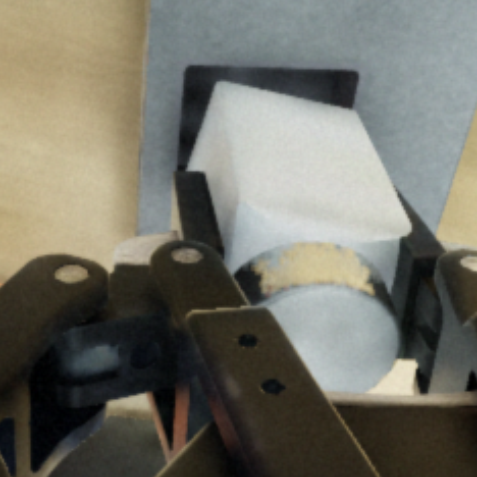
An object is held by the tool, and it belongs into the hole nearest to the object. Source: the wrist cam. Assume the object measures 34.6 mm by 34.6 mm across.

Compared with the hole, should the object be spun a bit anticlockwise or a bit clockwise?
anticlockwise
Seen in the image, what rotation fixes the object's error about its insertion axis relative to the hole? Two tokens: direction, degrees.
anticlockwise 12
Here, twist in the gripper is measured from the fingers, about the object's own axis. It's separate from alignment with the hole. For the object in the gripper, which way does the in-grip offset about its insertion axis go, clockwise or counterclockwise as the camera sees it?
clockwise
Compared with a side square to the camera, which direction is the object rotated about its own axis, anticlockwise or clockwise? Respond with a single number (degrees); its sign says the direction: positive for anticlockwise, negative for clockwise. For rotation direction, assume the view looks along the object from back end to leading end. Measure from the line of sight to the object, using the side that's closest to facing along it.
-31
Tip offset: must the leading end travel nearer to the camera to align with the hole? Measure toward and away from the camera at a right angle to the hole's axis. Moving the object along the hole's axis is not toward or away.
yes
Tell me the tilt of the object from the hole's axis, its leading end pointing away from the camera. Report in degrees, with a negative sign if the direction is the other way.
1
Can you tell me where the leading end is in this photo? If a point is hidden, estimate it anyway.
(263, 154)
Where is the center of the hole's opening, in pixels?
(261, 142)
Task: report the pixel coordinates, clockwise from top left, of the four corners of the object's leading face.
(216, 77), (358, 109), (305, 223), (176, 197)
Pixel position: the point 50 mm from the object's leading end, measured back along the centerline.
(299, 295)
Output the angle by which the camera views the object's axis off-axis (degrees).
33°
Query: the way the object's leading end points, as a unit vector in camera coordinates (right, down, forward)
[0.02, -0.54, 0.84]
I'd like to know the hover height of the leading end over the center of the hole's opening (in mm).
2.2 mm
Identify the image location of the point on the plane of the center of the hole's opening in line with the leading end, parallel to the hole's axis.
(262, 150)
